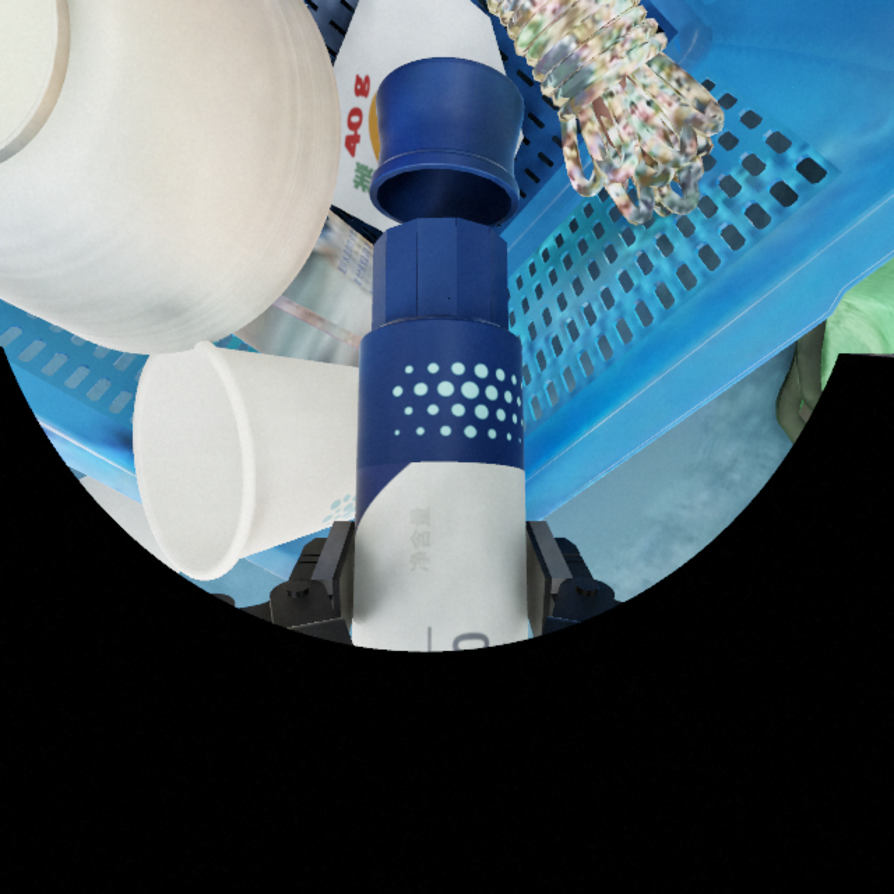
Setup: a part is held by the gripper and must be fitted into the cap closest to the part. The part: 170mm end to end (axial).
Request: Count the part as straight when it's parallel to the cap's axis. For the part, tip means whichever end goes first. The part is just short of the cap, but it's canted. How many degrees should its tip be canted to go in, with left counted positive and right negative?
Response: -3°

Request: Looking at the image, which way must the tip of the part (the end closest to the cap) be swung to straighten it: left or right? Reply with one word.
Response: right

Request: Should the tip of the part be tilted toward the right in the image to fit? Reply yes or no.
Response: yes

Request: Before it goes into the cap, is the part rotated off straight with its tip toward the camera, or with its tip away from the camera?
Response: It's rotated with its tip away from the camera.

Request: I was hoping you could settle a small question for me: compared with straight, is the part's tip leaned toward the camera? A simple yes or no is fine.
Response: No

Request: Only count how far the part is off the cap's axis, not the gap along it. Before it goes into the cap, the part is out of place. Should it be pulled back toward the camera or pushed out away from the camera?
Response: Pushed out
